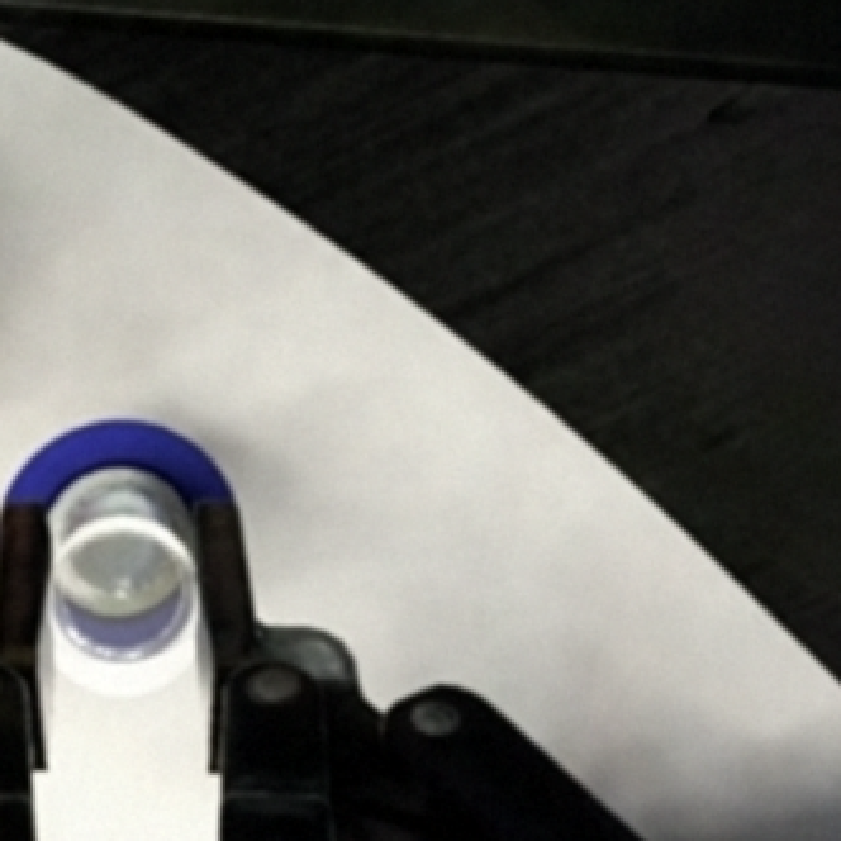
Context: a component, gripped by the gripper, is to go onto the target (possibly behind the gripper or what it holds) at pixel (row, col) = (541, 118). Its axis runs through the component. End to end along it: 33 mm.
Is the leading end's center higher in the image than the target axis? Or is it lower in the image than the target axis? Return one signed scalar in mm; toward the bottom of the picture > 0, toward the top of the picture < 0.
11.6

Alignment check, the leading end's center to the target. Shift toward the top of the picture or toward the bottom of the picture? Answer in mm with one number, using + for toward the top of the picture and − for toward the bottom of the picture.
11.6
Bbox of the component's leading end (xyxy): [39, 529, 207, 696]
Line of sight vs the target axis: 1°

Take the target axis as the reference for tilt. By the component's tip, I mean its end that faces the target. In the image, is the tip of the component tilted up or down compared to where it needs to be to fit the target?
down

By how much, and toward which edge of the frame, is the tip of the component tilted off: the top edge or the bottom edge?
8° toward the bottom edge
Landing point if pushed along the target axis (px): (122, 611)
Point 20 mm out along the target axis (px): (119, 540)
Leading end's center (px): (122, 612)
